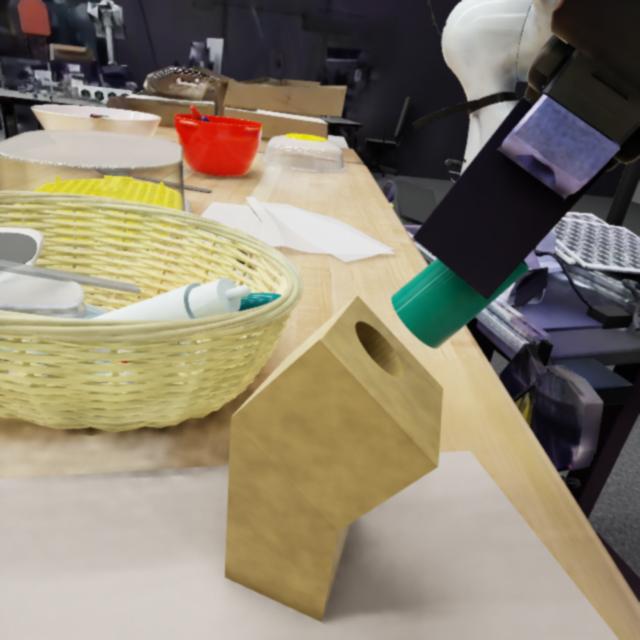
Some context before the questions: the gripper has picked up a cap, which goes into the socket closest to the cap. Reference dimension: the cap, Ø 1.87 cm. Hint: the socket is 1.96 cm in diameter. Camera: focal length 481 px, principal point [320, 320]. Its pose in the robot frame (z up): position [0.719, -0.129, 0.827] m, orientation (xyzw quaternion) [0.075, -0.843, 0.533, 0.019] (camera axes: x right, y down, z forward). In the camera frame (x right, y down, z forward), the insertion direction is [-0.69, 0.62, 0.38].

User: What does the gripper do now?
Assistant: Tilt the cap's tail end 4 degrees to the far side, pivoting on its leading end. Then slide it straight in.
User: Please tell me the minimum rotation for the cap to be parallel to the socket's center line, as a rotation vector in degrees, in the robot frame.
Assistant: [2, -2, 2]
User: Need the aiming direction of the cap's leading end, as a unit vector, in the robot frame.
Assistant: [0.57, -0.06, -0.82]
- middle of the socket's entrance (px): [379, 348]
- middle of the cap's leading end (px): [415, 321]
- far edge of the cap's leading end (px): [423, 314]
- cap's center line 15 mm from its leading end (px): [458, 284]
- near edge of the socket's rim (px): [370, 356]
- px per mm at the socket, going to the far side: 1.2
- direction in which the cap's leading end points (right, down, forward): [-0.65, 0.62, 0.44]
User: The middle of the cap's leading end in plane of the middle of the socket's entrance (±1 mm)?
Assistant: no
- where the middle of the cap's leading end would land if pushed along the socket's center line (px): [380, 349]
